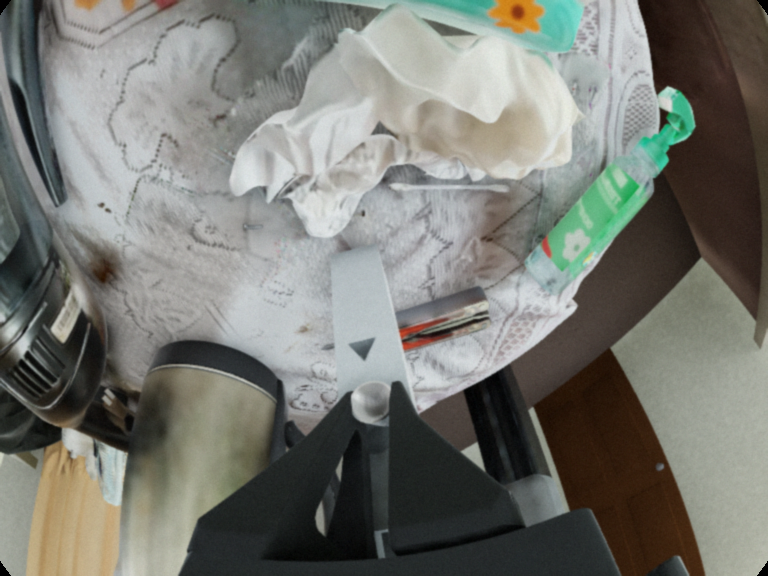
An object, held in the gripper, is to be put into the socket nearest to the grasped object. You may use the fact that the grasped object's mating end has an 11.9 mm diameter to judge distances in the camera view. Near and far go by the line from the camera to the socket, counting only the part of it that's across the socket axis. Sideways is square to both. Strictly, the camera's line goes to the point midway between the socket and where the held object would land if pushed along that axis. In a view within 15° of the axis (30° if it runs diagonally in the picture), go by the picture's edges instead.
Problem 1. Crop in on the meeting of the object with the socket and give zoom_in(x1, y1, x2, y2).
zoom_in(330, 360, 440, 470)
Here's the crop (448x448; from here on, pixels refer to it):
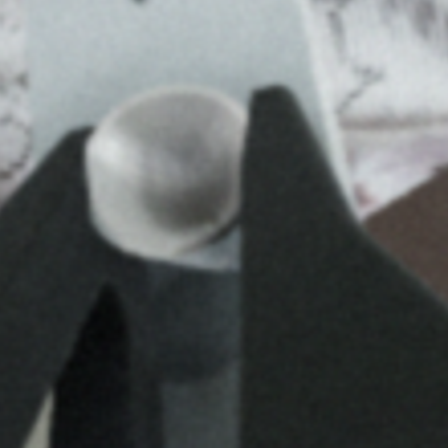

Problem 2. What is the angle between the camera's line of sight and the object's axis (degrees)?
23°

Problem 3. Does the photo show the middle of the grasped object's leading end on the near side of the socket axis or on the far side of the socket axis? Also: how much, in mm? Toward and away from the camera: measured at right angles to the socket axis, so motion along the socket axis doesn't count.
Far side, 3.2 mm

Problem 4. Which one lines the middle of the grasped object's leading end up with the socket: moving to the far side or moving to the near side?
Near side

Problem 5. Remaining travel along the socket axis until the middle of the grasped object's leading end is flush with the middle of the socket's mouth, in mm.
0.6 mm

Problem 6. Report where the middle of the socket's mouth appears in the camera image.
(183, 302)

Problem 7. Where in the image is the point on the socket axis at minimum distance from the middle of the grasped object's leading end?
(182, 300)

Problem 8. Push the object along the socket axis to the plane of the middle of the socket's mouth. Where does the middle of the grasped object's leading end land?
(221, 244)

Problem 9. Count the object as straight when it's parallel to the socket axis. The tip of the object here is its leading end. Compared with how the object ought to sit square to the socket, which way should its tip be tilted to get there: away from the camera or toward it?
Toward it

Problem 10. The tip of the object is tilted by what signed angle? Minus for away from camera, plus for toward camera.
-2°

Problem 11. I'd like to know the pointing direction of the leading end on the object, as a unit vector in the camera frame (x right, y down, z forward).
[0.21, 0.67, 0.71]

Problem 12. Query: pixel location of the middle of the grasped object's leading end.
(220, 242)
